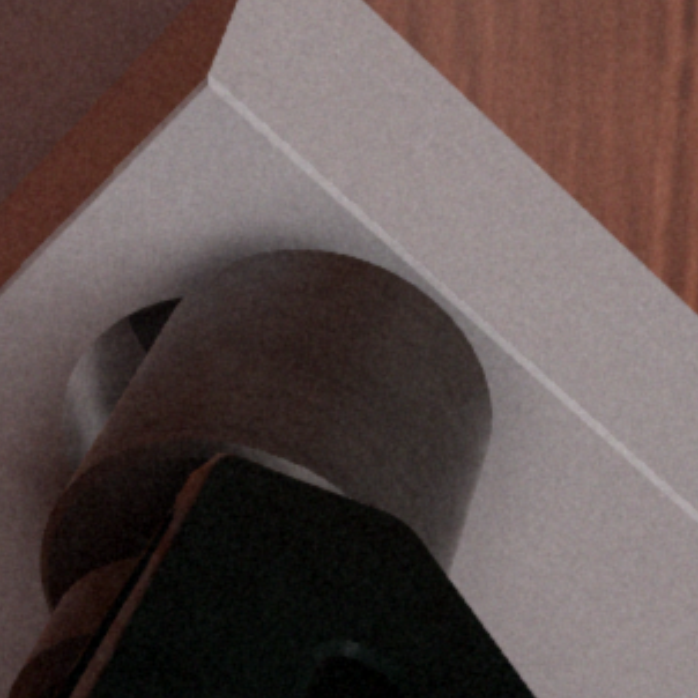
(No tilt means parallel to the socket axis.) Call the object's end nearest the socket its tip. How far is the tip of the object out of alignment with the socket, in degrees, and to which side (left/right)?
7 degrees, right
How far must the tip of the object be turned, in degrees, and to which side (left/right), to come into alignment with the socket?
7 degrees, left
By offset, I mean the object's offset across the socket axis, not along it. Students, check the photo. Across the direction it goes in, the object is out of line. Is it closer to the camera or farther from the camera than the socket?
Closer
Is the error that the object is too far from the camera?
No
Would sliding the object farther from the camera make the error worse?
No
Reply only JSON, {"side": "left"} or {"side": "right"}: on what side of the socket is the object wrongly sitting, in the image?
{"side": "right"}
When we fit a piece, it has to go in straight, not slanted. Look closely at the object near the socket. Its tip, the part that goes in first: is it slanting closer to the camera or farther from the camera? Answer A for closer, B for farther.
A
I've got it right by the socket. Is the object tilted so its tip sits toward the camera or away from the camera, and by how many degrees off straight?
Tip toward the camera, 2°
